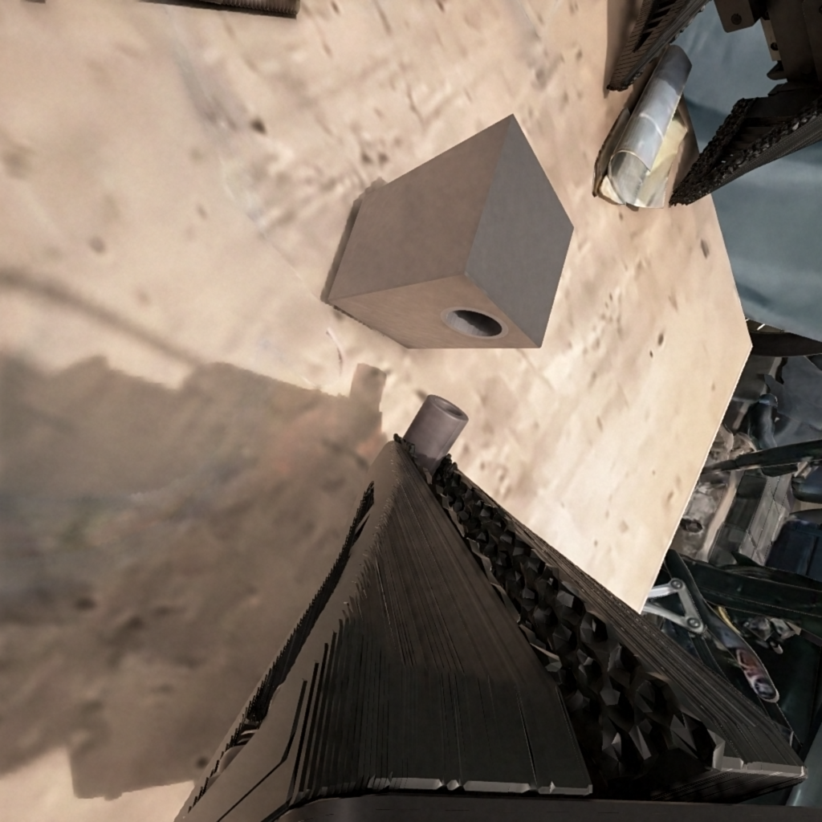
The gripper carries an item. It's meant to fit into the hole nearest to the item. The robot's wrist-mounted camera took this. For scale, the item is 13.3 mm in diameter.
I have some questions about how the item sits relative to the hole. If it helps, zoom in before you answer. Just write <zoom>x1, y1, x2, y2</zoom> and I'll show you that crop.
<zoom>310, 250, 560, 500</zoom>
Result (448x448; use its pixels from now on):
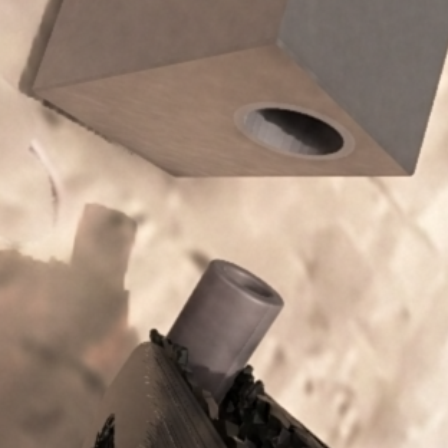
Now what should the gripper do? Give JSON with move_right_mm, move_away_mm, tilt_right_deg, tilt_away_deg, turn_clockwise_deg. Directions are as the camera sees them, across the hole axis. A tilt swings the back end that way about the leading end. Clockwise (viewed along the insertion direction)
{"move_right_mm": 0.0, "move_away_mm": -0.5, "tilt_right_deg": 15, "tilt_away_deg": -23, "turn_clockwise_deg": 0}
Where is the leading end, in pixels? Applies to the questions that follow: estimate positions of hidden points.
(248,281)
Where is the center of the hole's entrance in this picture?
(293,133)
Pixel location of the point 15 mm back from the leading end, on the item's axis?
(200,357)
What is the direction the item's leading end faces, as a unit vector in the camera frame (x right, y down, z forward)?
[0.48, -0.82, -0.30]
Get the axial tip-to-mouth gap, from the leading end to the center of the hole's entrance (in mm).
25 mm
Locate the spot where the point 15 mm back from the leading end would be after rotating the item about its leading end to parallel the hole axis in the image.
(220,374)
